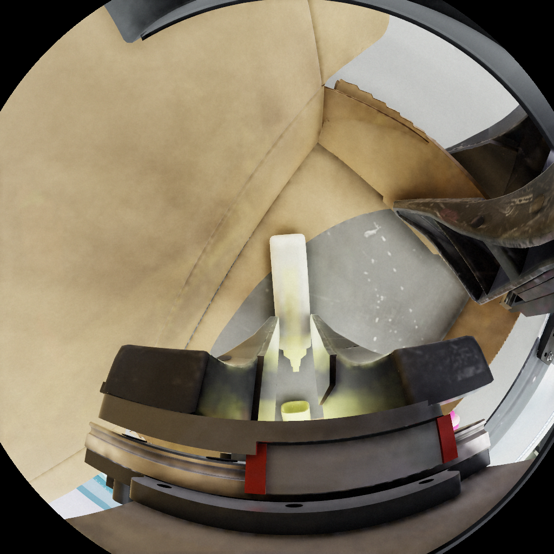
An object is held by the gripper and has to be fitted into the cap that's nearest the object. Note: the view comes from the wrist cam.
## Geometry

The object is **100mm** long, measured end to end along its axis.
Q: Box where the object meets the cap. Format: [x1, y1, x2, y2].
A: [260, 300, 380, 420]
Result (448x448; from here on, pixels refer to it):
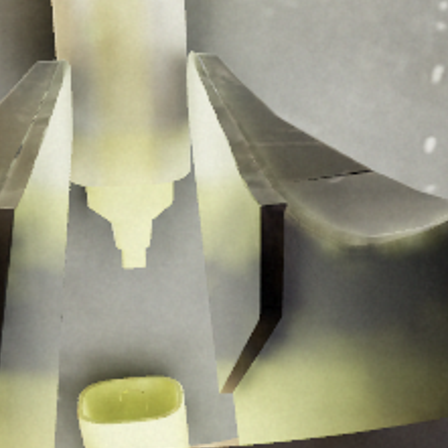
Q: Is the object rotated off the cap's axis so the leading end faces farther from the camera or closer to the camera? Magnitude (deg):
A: 0.8° farther
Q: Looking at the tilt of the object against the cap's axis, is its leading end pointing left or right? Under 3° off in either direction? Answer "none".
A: left
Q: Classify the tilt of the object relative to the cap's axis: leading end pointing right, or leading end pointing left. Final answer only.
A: left
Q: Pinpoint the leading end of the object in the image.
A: (134, 266)
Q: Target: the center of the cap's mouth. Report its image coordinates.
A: (130, 399)
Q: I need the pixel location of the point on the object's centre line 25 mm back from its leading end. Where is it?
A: (128, 157)
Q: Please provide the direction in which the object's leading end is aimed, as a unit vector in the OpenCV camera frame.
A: [0.08, 0.98, 0.16]
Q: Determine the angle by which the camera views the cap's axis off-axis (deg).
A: 47.9
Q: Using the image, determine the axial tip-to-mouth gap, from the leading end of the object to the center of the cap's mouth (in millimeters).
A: 37
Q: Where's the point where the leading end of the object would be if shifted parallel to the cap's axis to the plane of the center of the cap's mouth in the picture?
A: (153, 397)
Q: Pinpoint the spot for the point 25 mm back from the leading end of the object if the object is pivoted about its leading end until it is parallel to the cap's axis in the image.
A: (117, 158)
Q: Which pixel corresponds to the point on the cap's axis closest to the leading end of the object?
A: (108, 269)
